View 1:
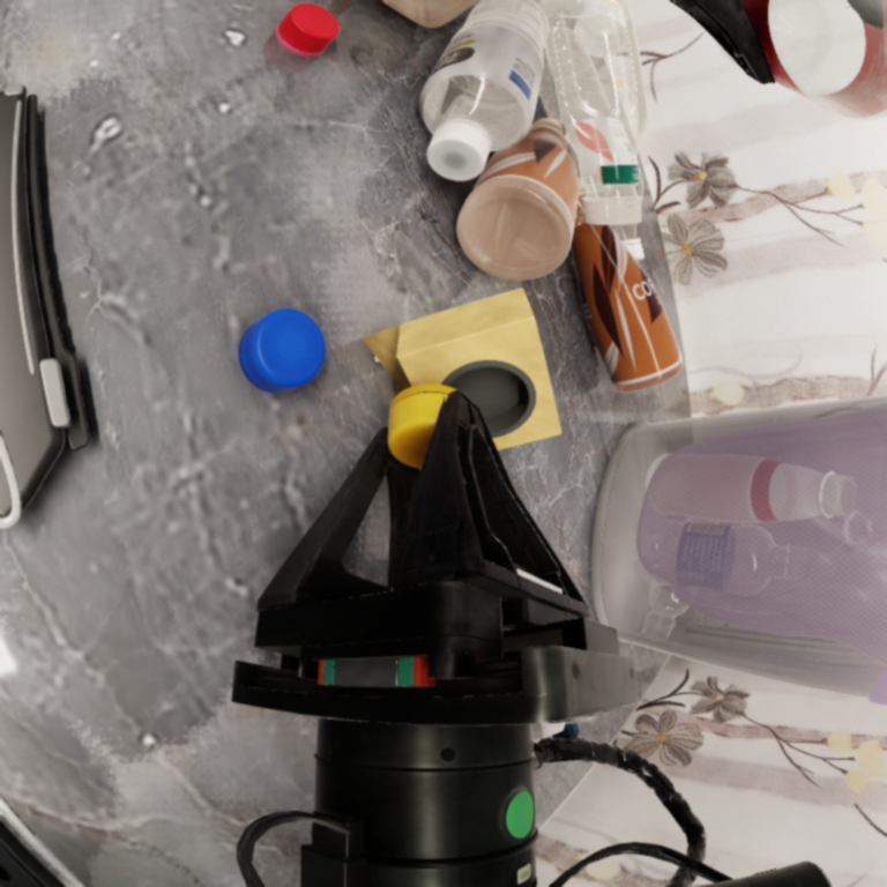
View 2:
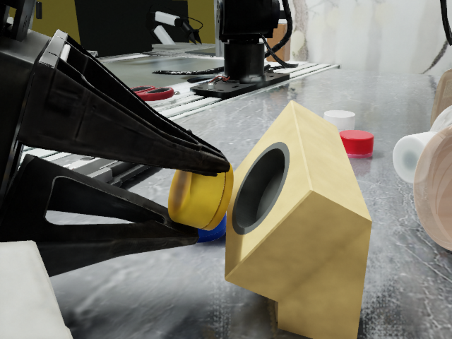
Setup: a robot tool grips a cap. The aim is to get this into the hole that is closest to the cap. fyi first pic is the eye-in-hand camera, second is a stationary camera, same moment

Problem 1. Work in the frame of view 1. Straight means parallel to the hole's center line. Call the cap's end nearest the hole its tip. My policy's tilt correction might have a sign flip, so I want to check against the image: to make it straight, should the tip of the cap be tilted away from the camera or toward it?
The tip should be tilted away from the camera.
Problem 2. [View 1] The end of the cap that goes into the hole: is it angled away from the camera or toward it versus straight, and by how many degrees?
Toward the camera, 10.2°
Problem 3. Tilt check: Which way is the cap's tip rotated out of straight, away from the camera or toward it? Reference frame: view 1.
The tip is rotated 10.2° toward the camera.
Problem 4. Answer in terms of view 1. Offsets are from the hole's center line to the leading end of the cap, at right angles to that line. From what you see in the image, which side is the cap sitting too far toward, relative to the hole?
The left
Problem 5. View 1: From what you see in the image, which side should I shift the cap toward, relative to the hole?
The right
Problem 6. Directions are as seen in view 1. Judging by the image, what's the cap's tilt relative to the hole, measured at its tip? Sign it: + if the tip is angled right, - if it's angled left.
1.7°
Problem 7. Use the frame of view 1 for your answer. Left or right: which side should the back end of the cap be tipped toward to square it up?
Right
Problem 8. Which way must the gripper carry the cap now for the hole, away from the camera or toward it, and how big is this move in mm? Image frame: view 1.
Away from the camera, 3.9 mm.
